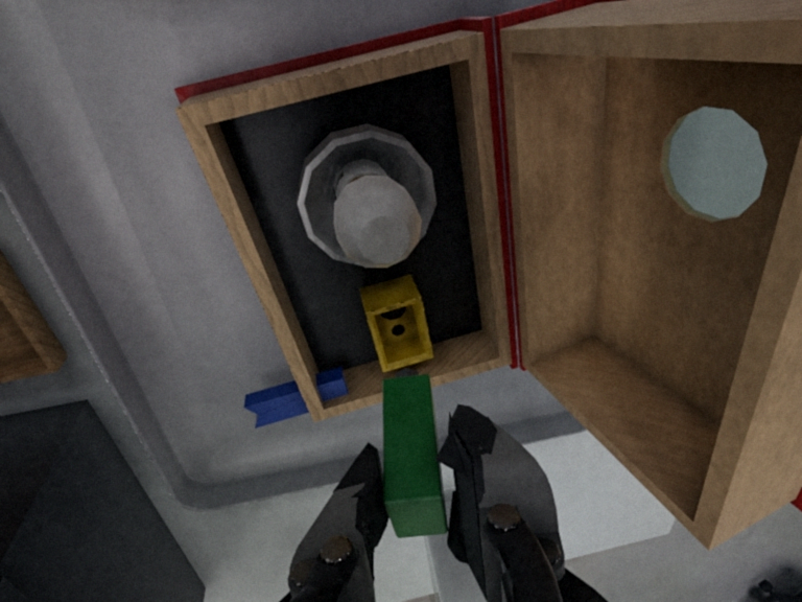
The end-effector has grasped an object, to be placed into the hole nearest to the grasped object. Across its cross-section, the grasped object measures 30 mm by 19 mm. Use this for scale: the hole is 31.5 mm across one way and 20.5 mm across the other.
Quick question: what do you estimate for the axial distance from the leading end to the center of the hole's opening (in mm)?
34.4 mm
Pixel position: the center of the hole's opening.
(401, 336)
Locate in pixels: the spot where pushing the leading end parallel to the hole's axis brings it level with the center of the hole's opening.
(393, 336)
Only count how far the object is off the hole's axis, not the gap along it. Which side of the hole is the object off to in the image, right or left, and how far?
Left, 3.5 mm
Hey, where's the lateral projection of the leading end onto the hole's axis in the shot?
(417, 383)
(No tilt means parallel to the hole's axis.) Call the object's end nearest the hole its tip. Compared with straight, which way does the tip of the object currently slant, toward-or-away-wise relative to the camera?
Toward the camera
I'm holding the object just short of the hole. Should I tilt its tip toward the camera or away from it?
Away from the camera.
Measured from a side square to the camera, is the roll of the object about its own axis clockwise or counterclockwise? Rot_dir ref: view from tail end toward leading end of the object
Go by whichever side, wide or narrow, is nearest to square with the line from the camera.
counterclockwise
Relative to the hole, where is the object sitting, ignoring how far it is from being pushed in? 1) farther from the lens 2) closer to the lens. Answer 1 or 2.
2
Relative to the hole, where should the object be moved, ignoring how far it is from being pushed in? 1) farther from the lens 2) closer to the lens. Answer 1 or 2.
1
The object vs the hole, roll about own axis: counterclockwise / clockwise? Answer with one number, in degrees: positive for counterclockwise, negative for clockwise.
-3
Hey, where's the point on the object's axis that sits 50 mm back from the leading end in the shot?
(416, 500)
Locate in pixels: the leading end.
(408, 383)
